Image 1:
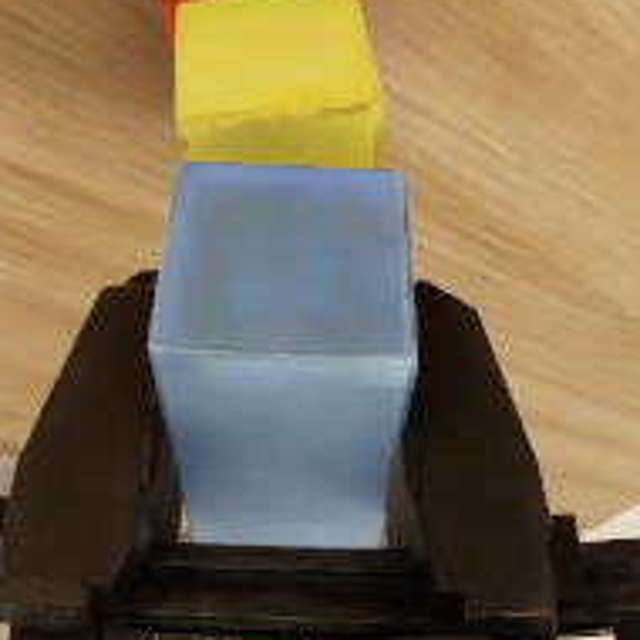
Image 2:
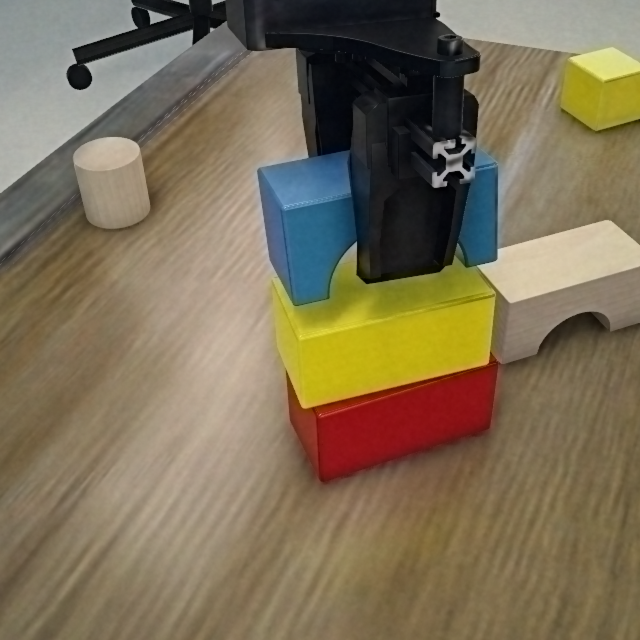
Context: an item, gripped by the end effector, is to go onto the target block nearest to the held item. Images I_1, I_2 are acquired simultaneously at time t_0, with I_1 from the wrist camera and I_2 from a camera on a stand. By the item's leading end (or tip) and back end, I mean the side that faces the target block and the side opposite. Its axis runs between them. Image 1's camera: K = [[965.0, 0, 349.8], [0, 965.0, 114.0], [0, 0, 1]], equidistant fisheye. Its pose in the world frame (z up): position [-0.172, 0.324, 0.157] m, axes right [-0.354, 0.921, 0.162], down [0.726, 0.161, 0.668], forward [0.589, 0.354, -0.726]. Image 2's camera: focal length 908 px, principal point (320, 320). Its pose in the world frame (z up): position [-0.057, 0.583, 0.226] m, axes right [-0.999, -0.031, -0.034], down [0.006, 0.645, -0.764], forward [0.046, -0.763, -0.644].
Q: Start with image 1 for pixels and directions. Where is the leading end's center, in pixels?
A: (290, 299)
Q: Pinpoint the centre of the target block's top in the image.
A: (283, 254)
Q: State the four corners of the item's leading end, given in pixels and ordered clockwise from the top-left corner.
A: (176, 158), (409, 167), (375, 400), (205, 394)
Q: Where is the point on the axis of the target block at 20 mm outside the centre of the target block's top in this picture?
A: (299, 358)
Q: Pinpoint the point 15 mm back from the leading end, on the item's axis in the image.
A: (287, 383)
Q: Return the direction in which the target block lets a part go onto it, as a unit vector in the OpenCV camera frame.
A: [-0.16, -0.67, 0.73]
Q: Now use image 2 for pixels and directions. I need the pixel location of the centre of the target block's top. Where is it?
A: (381, 284)
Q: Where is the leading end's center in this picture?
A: (381, 260)
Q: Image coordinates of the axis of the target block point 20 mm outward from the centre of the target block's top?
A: (382, 228)
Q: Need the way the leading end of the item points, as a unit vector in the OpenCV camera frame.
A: [0.10, 0.85, 0.52]
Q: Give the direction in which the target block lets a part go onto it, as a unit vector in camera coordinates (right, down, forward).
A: [0.03, 0.76, 0.64]
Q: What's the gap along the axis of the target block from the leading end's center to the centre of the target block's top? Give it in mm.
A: 8.9 mm
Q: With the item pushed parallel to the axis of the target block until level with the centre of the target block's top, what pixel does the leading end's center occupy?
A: (381, 284)
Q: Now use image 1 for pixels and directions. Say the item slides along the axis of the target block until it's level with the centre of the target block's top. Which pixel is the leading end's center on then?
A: (284, 254)
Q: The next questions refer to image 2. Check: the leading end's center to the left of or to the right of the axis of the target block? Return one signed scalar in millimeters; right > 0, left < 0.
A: -0.1
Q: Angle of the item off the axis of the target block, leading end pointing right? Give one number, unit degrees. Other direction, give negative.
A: 4
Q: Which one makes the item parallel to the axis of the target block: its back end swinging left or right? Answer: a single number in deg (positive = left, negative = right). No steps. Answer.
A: -4
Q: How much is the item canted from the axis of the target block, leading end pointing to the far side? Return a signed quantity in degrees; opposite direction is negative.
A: -8
